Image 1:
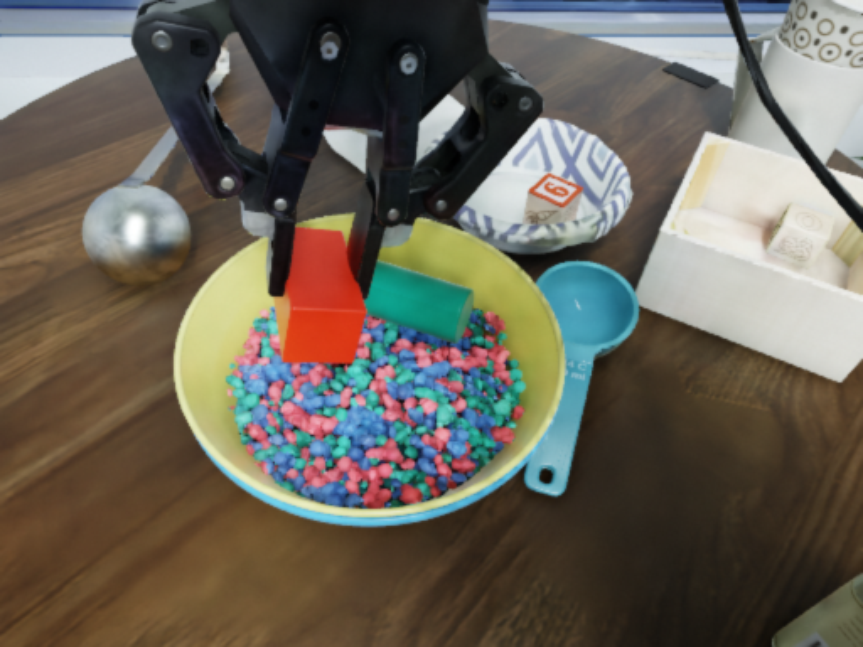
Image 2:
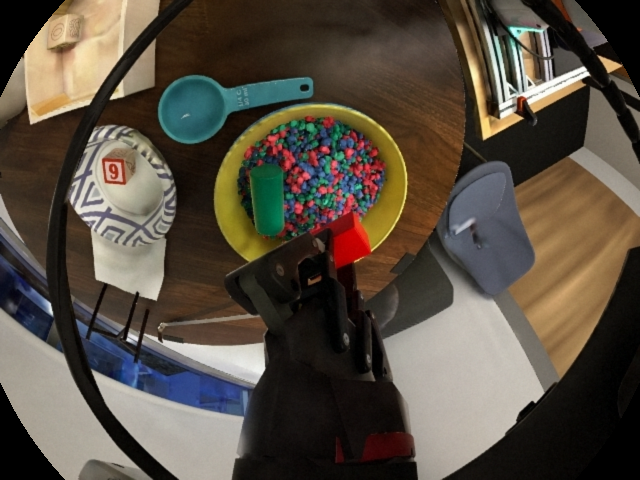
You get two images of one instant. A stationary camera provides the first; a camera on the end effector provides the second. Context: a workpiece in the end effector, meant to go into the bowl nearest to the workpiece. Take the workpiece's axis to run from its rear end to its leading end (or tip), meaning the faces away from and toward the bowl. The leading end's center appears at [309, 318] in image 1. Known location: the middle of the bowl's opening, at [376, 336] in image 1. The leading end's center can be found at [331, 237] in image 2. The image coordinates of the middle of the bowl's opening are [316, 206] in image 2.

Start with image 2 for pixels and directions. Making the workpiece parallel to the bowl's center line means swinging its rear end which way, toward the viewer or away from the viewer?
away

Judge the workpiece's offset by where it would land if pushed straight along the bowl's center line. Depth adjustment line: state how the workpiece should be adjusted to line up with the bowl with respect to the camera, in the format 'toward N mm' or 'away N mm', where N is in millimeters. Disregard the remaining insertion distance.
toward 28.6 mm

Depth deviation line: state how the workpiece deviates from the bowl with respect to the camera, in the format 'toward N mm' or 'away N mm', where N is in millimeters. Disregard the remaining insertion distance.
away 28.6 mm

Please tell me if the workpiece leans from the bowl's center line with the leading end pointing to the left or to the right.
right

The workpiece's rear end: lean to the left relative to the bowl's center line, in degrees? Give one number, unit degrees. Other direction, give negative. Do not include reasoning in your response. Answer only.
+11
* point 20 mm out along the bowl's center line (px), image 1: [375, 306]
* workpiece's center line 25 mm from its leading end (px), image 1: [317, 271]
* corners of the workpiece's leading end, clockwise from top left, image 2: [295, 240], [352, 209], [368, 234], [313, 261]
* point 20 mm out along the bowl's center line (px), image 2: [320, 219]
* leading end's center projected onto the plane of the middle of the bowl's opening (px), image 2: [328, 228]
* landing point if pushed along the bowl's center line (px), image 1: [312, 338]

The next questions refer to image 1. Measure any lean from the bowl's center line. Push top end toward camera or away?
toward

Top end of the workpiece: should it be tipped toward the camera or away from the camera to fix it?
toward
